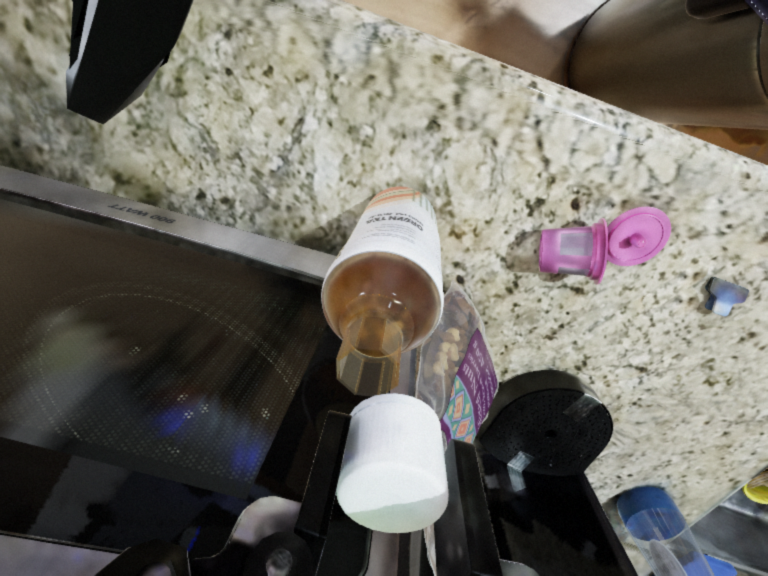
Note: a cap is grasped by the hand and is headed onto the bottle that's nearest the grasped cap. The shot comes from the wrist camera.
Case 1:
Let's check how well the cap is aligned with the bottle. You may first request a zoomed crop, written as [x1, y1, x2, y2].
[270, 300, 520, 550]
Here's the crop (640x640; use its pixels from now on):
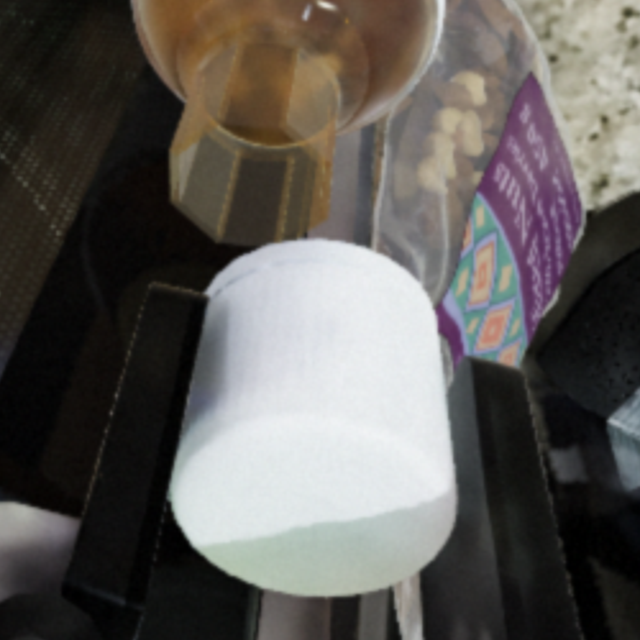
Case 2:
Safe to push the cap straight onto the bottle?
Not yet. Shift the cap 12 mm left and 2 mm to the near side. Then guide it straight on.
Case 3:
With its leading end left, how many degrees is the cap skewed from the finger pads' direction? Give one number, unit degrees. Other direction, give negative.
0
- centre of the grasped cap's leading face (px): (316, 328)
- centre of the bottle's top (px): (250, 185)
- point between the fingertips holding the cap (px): (315, 373)
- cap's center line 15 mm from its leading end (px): (307, 435)
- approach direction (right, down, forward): [0.10, -0.44, 0.89]
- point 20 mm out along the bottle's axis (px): (228, 286)
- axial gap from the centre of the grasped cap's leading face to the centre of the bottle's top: 23 mm
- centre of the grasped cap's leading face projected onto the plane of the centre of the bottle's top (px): (327, 208)
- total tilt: 1°
